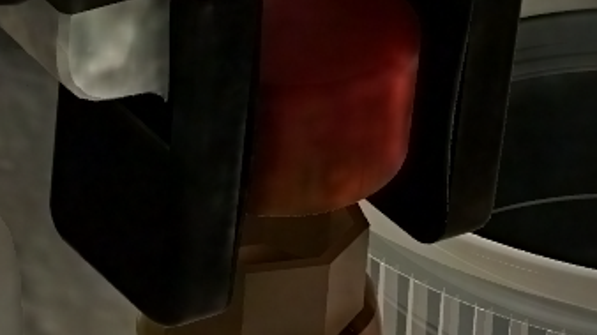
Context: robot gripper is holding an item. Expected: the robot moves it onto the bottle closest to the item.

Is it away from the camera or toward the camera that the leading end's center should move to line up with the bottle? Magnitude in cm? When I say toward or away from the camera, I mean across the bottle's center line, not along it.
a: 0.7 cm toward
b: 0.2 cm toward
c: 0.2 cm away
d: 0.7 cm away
c
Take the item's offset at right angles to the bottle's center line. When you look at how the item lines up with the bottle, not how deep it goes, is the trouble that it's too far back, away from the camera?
No
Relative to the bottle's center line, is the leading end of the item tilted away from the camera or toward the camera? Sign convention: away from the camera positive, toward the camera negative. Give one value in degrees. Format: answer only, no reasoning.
0
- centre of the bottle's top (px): (257, 213)
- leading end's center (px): (280, 142)
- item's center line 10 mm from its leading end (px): (285, 52)
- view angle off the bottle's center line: 57°
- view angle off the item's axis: 57°
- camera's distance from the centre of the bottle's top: 49.0 cm
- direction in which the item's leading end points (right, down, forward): [-0.01, 0.85, 0.53]
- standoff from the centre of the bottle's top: 0.9 cm
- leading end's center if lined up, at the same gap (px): (263, 129)
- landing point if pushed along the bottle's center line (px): (274, 226)
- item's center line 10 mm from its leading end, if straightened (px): (287, 52)
